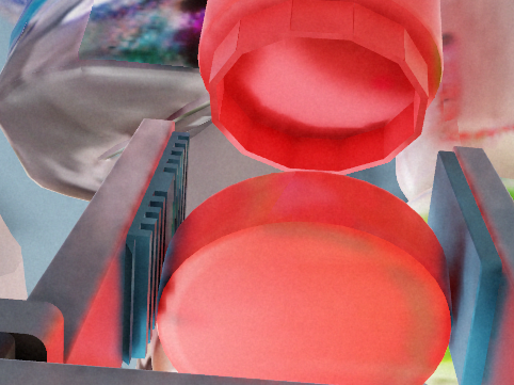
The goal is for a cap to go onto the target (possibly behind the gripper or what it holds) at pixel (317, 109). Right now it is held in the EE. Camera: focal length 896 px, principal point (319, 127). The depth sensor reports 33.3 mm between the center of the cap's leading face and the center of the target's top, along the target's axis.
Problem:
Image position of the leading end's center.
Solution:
(306, 279)
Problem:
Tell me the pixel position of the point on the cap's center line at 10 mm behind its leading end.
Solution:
(304, 324)
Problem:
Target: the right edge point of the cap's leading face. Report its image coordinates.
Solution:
(446, 286)
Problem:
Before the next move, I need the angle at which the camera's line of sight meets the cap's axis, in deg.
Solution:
45
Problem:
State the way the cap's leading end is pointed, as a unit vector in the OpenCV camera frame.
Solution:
[0.02, -0.58, 0.82]
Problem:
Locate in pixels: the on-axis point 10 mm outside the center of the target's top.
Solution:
(314, 151)
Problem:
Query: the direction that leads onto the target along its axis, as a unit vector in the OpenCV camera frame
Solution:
[0.05, -0.77, 0.64]
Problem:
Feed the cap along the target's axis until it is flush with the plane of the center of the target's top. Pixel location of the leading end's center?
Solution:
(316, 126)
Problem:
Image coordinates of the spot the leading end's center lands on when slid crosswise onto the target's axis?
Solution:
(307, 263)
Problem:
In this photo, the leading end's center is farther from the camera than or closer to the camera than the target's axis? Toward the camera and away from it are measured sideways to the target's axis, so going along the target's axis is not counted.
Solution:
farther
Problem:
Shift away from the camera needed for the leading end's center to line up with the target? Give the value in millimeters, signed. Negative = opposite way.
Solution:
-5.0
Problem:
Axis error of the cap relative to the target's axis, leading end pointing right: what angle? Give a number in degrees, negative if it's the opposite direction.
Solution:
-1
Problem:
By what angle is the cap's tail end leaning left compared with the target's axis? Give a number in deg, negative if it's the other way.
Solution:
-1
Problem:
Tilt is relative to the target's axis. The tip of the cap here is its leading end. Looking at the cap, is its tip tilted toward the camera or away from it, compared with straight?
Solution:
away
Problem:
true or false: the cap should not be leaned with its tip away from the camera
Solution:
true
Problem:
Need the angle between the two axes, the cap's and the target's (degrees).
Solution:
15
